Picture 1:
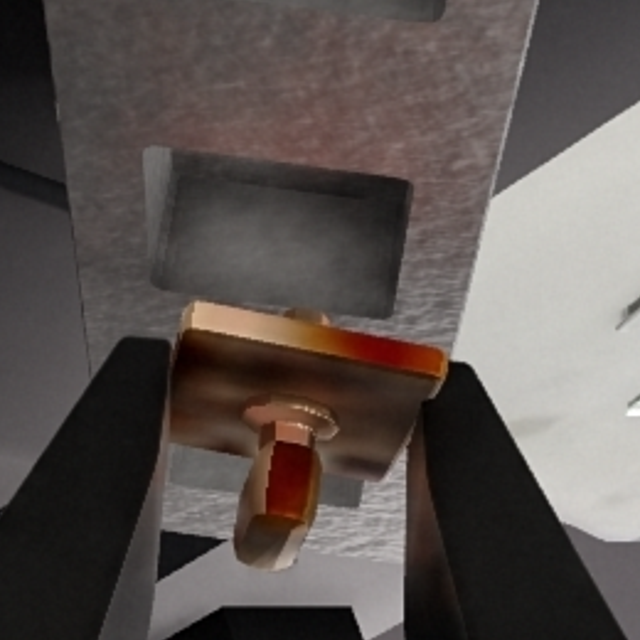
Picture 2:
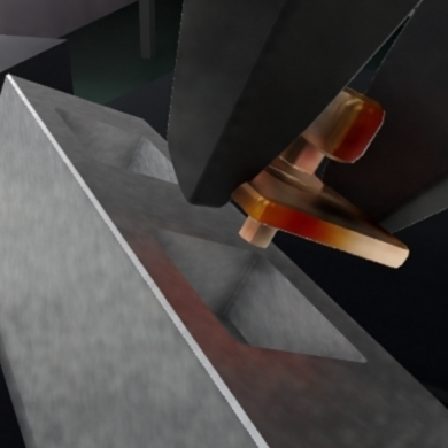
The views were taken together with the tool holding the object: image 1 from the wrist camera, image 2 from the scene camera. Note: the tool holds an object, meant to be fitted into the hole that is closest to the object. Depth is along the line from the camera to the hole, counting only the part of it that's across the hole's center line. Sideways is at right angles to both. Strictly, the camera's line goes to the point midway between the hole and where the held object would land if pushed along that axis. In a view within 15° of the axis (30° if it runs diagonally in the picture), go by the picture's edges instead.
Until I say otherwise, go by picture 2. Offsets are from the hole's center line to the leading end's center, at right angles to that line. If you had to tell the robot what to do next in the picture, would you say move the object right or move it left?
I'd say move it right.

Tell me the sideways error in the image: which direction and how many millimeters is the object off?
Left, 3 mm

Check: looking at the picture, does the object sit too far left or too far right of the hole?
Too far left

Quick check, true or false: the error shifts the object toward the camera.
True

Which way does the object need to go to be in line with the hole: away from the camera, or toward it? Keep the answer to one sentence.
It needs to go away from the camera.
